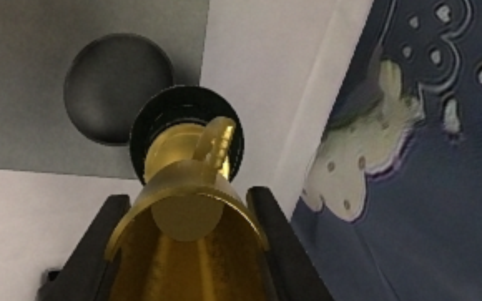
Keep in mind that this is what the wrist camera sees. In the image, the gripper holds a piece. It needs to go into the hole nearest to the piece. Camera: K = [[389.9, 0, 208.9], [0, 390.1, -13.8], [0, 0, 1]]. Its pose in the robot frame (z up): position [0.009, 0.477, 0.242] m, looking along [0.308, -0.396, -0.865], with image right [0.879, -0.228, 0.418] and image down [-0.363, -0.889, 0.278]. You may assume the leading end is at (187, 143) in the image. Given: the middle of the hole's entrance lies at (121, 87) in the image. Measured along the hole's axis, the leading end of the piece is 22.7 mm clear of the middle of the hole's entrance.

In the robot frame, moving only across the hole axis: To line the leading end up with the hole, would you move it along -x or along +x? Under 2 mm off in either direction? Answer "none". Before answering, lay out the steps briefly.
Move right ≈ -27.7 mm, along [0.90, -0.36, 0.23]
Move down in the image ≈ -22.6 mm, along [-0.43, -0.76, 0.48]
x: -27.7 × 0.9 + -22.6 × -0.43 = -15.2 mm
Final answer: -x
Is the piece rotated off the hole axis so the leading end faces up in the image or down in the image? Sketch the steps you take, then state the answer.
Leading end at (187, 143)
50 mm back along its center line: (187, 187)
If it were straight, that would be at (216, 166)
The difference has a component of 19.7 px down in the image
At about 3.66 px/mm, that's 19.7 / 3.66 = 5.4 mm
Its tail end leans asin(5.4 / 50) = 6° that way, so its leading end points up in the image
Final answer: up
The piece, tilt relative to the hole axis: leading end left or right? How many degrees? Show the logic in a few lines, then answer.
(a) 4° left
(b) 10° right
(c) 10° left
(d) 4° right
Leading end at (187, 143)
50 mm back along its center line: (187, 187)
If it were straight, that would be at (216, 166)
The difference has a component of 28.5 px left
At about 3.29 px/mm, that's 28.5 / 3.29 = 8.7 mm
Its tail end leans asin(8.7 / 50) = 10° that way, so its leading end points right
Final answer: b
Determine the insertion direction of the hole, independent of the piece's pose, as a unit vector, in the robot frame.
[0.00, -0.53, -0.85]
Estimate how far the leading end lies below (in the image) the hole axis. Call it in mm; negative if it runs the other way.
22.6
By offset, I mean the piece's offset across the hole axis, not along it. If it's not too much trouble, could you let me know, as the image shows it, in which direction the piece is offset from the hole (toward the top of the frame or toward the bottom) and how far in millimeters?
Toward the bottom of the frame, 22.6 mm
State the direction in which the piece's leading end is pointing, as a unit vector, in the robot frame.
[0.20, -0.50, -0.84]
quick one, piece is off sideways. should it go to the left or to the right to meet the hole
to the left
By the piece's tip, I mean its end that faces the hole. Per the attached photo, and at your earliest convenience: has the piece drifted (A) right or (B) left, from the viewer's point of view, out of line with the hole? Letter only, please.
A
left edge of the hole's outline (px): (63, 87)
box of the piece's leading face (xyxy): [129, 84, 244, 204]
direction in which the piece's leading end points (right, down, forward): [-0.06, 0.14, 0.99]
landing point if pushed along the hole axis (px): (178, 136)
